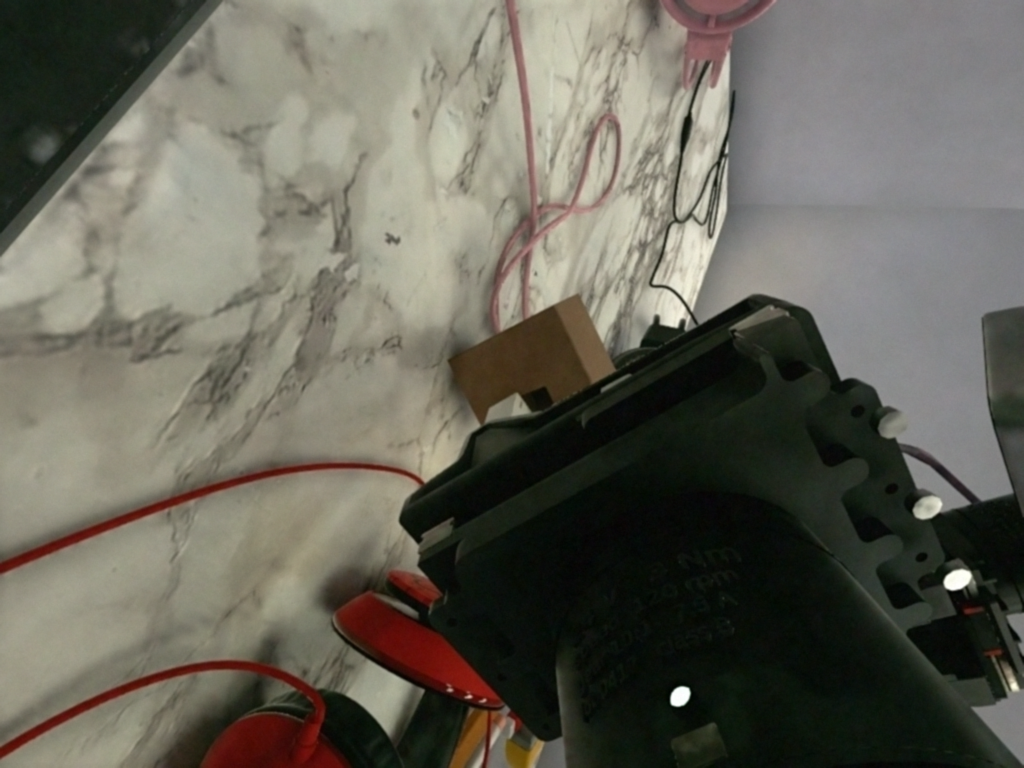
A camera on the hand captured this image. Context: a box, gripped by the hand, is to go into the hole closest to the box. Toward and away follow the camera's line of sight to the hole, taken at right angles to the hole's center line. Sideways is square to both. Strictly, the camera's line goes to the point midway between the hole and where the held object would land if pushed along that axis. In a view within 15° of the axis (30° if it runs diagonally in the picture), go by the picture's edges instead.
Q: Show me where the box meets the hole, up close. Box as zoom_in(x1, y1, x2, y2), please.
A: zoom_in(490, 340, 640, 490)
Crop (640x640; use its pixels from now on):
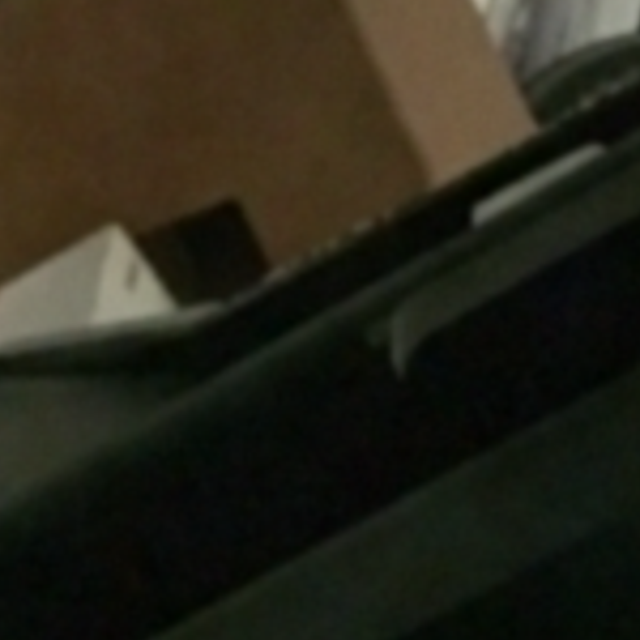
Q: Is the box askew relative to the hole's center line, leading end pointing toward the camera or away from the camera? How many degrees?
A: 17 deg away
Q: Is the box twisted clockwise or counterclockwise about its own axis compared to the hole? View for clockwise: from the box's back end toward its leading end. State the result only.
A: Counterclockwise
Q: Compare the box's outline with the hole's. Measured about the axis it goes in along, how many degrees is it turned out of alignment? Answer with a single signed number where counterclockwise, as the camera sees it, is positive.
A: +2 degrees
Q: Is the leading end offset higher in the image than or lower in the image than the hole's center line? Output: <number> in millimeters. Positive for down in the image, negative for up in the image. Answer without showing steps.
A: -6.5
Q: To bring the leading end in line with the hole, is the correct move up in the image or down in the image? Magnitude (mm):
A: 6.5 mm down
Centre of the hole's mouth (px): [235, 352]
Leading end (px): [133, 361]
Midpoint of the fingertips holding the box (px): [152, 483]
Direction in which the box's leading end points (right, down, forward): [0.11, -0.41, 0.91]
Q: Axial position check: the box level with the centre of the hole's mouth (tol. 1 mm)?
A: No
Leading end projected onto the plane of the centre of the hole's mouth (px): [219, 293]
